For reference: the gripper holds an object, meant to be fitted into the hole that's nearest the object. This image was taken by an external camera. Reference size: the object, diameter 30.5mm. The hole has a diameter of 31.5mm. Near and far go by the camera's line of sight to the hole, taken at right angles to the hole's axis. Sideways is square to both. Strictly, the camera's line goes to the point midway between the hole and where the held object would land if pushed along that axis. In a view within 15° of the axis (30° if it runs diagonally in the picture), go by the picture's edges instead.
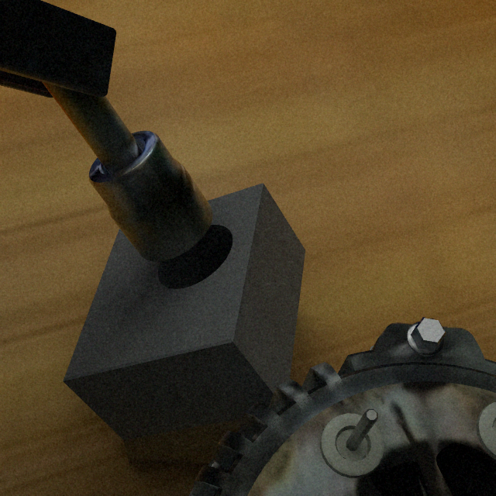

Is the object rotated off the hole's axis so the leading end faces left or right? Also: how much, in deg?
Left, 1°
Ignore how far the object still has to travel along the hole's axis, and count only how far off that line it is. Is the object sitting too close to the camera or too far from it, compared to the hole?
Too far
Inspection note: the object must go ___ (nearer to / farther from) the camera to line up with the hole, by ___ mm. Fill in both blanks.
Nearer to, 1.9 mm
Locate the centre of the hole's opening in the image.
(194, 255)
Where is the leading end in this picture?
(176, 231)
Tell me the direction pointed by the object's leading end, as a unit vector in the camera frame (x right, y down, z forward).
[0.46, 0.69, 0.56]
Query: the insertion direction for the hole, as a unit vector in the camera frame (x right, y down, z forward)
[0.46, 0.68, 0.57]
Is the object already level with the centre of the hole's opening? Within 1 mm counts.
No
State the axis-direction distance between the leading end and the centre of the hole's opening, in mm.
11.8 mm
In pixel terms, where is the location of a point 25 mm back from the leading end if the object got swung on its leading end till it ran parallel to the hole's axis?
(138, 181)
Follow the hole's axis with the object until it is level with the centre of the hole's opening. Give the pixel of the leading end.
(193, 253)
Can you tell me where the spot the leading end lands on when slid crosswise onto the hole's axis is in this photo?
(178, 233)
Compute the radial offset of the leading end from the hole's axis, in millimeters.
1.9 mm
